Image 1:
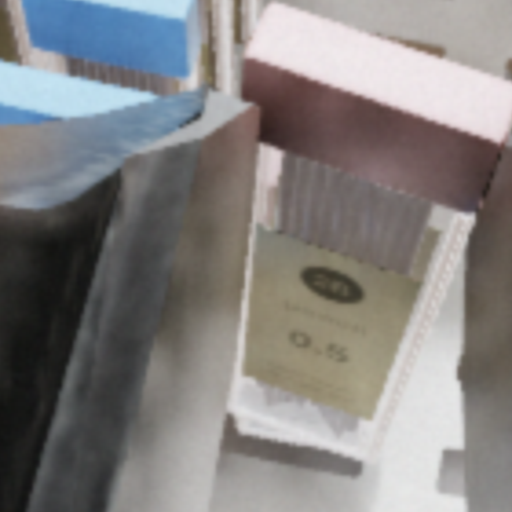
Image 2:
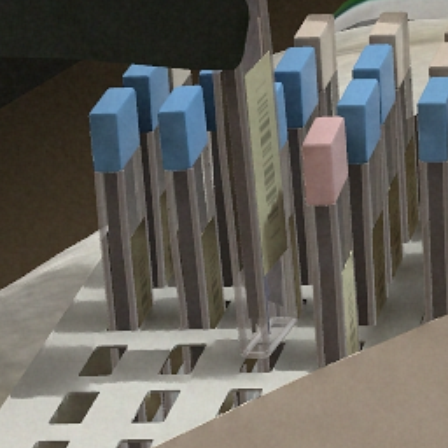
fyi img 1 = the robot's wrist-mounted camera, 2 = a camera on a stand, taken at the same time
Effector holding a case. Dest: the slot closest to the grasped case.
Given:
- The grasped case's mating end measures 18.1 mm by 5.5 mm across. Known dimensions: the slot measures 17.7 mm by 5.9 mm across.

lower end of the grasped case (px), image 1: (305, 418)
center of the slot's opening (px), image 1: (288, 441)
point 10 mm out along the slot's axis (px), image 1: (289, 411)
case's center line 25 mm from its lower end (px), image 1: (324, 339)
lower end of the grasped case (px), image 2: (270, 340)
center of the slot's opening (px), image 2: (262, 357)
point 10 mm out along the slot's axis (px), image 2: (258, 302)
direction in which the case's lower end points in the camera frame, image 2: [0.10, 0.94, 0.34]
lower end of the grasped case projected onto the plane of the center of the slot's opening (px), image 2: (271, 360)
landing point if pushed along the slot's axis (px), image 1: (305, 429)
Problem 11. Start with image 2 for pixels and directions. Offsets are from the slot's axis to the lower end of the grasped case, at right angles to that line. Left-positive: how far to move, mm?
2 mm
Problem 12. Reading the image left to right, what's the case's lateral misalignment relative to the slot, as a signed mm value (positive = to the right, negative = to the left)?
+2 mm
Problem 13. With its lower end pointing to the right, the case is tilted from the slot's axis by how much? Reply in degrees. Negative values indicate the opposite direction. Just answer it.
1
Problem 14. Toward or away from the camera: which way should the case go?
Away from the camera
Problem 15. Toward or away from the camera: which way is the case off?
Toward the camera
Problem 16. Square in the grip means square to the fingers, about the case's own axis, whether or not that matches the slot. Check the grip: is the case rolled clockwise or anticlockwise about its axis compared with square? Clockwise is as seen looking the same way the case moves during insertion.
clockwise
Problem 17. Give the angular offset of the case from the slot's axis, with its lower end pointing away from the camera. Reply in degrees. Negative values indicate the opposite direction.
3
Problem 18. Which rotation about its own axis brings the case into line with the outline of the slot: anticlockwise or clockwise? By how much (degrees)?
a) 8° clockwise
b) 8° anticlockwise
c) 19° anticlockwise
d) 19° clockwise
b
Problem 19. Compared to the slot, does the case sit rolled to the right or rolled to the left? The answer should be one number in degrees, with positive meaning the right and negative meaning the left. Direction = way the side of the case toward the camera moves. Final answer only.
-8
